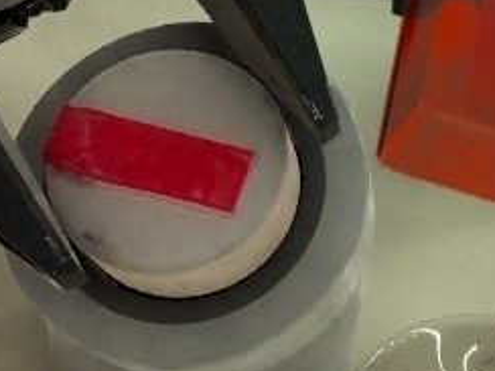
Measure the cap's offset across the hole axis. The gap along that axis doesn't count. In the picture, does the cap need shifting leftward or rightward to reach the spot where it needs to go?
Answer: It needs shifting leftward.
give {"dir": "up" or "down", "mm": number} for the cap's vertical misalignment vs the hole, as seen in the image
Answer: {"dir": "down", "mm": 1.4}
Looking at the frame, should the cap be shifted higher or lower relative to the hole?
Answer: Higher
